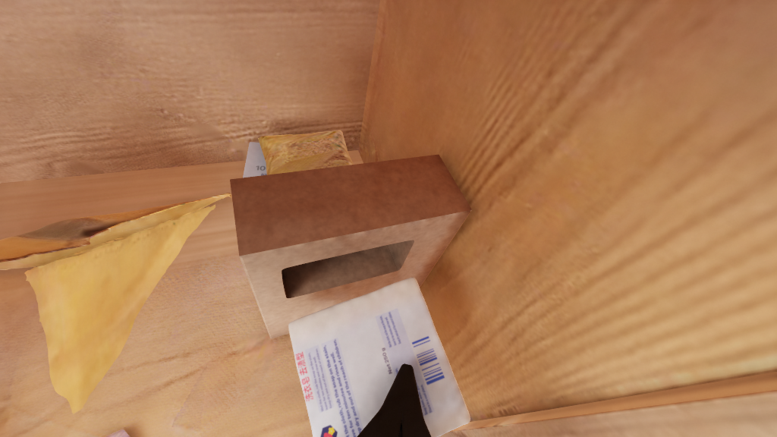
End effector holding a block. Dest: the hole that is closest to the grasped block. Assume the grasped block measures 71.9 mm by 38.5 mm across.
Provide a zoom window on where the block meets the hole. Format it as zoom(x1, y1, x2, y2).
zoom(200, 130, 450, 380)
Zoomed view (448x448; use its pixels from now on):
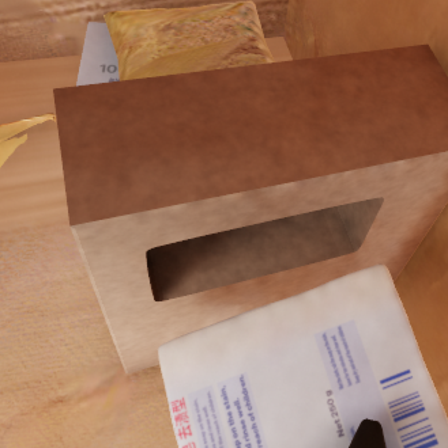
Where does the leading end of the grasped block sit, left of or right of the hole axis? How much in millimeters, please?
Left, 2.6 mm
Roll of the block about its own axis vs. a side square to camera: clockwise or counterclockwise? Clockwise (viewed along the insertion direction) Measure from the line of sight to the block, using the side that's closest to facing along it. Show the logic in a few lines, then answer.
Across its leading end, its midline runs from [172, 348] to [378, 270]
Square to the camera, that would run from [170, 347] to [377, 271]
So it's rolled about 4° counterclockwise
Final answer: Counterclockwise
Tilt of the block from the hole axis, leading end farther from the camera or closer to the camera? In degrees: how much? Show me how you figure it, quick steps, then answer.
If it were straight, the block would be seen about 72° from end-on
It's seen about 80° from end-on
Its rear end leans 80 - 72 = 8° farther from the camera, so its leading end points closer to the camera
Final answer: Closer, 8 deg
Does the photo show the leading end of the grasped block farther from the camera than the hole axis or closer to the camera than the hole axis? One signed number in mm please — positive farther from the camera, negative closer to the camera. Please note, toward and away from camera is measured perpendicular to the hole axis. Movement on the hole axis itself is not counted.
10.3
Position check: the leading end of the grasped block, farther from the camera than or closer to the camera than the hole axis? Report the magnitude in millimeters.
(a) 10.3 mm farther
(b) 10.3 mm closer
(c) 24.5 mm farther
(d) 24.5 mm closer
a
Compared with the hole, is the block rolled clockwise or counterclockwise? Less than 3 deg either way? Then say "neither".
Counterclockwise
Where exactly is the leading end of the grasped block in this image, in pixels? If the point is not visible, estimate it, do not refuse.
[277, 308]
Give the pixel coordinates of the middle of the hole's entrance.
[268, 250]
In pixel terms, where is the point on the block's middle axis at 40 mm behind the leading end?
[319, 437]
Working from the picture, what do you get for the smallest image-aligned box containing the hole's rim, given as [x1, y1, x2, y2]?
[143, 194, 387, 304]
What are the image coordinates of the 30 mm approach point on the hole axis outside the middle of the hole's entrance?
[296, 339]
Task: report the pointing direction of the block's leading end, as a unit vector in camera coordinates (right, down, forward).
[-0.35, -0.86, 0.37]
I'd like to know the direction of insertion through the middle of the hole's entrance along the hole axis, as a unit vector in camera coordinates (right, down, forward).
[-0.34, -0.80, 0.50]
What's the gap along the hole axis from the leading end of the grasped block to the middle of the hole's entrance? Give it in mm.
15.7 mm
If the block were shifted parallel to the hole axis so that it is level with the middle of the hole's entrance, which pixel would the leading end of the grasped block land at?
[264, 264]
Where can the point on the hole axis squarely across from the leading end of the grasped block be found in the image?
[282, 295]
